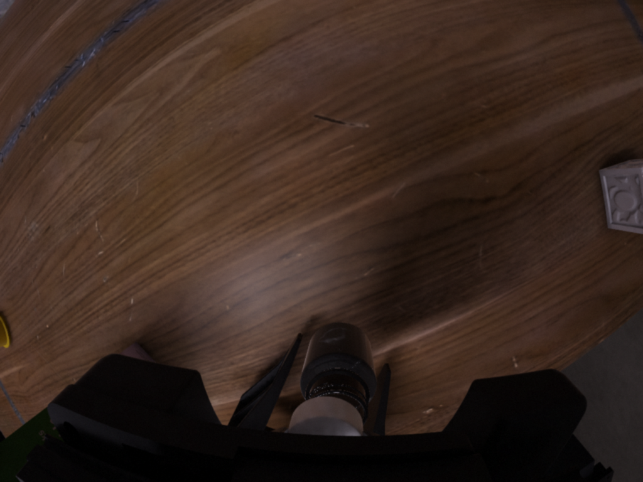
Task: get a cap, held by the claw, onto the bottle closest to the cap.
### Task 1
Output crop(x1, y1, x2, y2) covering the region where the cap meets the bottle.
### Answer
crop(260, 332, 410, 482)
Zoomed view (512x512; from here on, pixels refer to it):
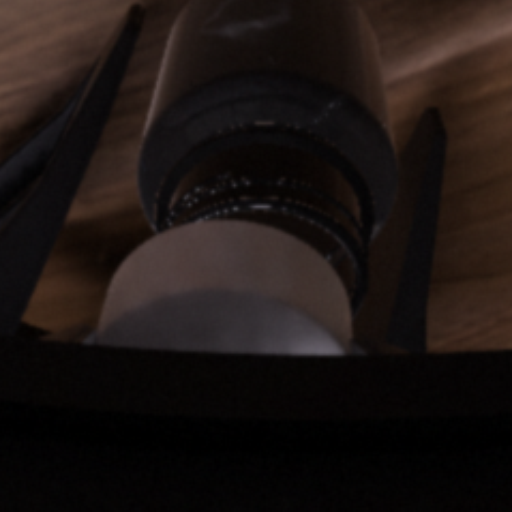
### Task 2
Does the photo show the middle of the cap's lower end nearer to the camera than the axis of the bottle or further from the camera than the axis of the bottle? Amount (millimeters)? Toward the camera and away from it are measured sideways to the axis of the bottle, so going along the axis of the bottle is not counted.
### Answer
3.9 mm further
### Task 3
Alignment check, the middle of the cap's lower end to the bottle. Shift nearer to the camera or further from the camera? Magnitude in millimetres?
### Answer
3.9 mm nearer
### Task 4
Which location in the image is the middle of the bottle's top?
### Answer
(260, 286)
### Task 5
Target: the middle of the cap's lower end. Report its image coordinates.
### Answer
(227, 319)
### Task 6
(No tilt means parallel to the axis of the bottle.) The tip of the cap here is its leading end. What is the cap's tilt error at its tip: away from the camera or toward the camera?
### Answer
The tip is off by 6° away from the camera.
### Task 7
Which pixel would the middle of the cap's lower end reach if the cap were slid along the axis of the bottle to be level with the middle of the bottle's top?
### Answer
(228, 302)
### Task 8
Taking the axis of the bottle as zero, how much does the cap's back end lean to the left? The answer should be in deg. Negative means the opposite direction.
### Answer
0
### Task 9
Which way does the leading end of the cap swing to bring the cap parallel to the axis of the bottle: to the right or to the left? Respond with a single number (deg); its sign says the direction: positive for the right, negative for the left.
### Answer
0
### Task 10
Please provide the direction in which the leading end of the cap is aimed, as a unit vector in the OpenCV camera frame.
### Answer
[0.07, -0.03, 1.00]
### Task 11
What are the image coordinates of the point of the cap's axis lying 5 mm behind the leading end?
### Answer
(225, 337)
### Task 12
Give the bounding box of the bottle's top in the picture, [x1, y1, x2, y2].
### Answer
[153, 202, 368, 359]
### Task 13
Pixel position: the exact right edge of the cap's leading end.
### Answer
(349, 325)
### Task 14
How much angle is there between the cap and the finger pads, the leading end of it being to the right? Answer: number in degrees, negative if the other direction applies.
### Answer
+3
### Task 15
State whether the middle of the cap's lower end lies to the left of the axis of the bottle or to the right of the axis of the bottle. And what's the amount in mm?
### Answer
4.7 mm left
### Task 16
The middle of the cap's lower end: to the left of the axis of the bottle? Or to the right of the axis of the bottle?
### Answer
left
